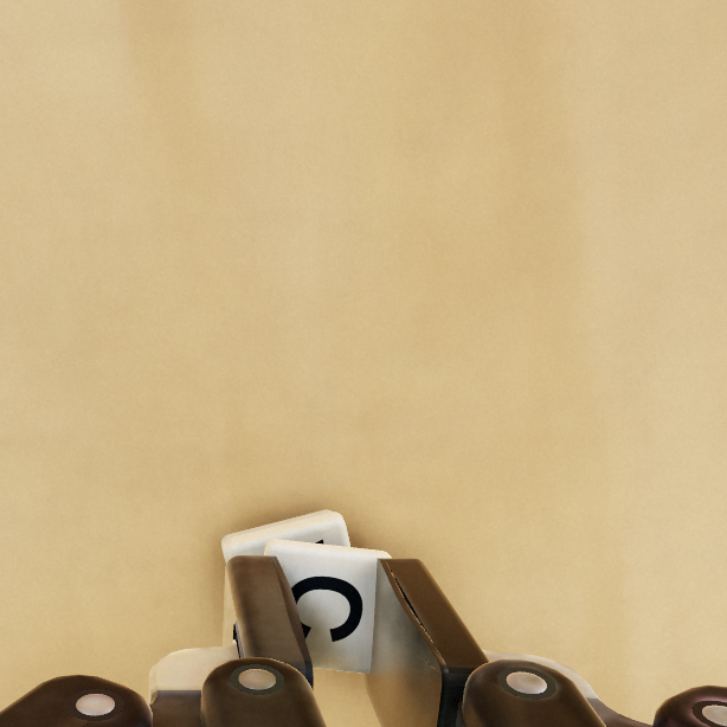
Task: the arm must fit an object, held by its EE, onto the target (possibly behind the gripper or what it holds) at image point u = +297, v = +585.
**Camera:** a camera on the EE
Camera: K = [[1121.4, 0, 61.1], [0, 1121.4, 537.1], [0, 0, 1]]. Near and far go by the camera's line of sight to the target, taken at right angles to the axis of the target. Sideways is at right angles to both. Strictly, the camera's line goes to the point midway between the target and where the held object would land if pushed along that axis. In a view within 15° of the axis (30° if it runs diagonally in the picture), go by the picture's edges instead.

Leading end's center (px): (318, 602)
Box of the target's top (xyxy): [225, 518, 368, 648]
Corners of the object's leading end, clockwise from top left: (265, 536), (391, 550), (369, 666), (247, 653)
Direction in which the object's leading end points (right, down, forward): [0.05, -0.26, 0.96]
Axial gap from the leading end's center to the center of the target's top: 7.6 mm
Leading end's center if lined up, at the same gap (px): (304, 608)
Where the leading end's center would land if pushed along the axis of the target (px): (310, 579)
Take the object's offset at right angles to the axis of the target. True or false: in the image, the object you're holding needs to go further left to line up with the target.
True
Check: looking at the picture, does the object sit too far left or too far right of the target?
Too far right
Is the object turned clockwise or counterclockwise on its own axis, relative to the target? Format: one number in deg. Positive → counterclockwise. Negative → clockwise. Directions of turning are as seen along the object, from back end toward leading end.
-22
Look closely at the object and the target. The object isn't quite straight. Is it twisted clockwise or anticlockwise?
clockwise
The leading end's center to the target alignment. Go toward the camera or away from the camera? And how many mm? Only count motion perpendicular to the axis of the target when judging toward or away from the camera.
Away, 0.3 mm
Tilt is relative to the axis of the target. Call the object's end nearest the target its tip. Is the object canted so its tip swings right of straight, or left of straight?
Left
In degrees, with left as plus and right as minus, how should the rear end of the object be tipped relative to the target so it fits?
+3°
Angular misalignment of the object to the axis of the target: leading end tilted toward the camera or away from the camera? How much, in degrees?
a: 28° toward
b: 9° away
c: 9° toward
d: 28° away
b
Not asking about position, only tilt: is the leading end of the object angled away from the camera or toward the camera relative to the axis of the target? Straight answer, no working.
Away
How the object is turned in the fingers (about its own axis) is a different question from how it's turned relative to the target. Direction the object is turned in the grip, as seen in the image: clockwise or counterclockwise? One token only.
clockwise
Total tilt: 10°
